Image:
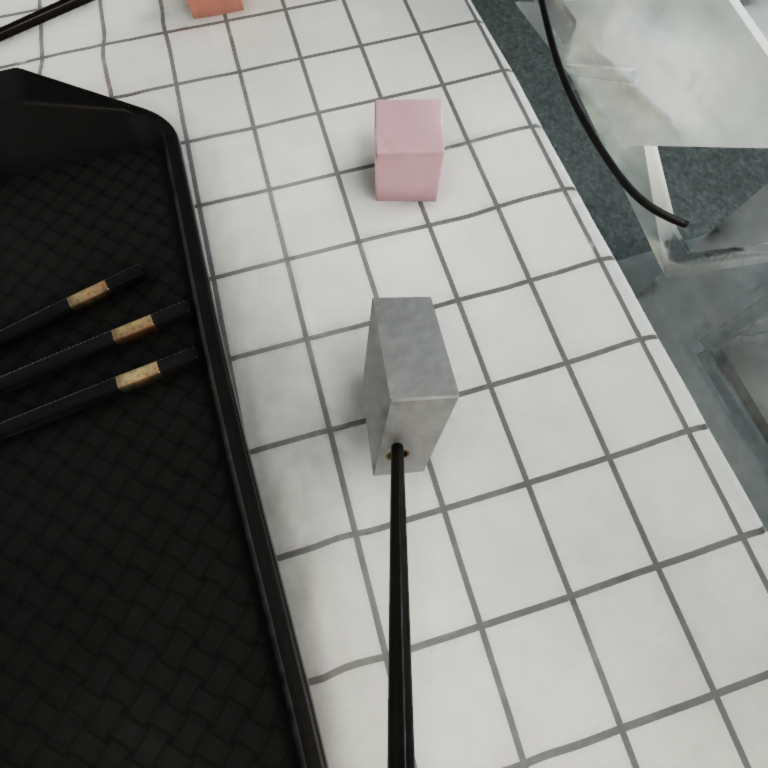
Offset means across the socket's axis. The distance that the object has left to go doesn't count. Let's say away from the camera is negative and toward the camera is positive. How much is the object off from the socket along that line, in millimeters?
+9 mm
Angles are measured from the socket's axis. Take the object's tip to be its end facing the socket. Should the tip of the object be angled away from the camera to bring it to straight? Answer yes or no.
no
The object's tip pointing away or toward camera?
away
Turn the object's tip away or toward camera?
toward
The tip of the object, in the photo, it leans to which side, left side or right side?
right
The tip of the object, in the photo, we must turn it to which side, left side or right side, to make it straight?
left
